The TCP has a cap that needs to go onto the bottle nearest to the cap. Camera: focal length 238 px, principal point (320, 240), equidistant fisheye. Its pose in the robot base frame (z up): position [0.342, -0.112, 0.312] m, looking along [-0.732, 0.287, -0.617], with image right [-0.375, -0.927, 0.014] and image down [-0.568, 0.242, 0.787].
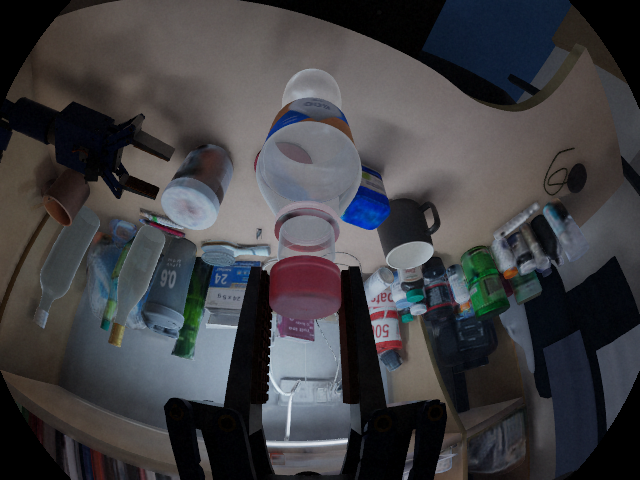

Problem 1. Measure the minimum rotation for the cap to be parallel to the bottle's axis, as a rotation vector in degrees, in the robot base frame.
[0, 0, 0]
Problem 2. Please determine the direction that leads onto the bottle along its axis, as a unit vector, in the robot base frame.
[0.00, 0.00, -1.00]
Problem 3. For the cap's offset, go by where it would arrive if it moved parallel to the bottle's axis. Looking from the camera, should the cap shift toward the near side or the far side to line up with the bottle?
Near side
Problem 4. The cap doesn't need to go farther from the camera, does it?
No, it doesn't.
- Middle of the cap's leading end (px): (305, 274)
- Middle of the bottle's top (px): (306, 259)
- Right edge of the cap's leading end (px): (340, 274)
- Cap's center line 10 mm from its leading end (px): (305, 294)
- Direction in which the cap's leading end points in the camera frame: [-0.02, -0.79, 0.62]
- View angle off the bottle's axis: 56.5 degrees
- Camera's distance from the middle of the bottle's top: 10.6 cm
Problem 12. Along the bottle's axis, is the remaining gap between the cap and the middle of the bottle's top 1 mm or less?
No
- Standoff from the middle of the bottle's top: 5.2 mm
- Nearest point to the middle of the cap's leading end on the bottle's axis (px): (306, 269)
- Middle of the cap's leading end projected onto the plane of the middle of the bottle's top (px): (305, 264)
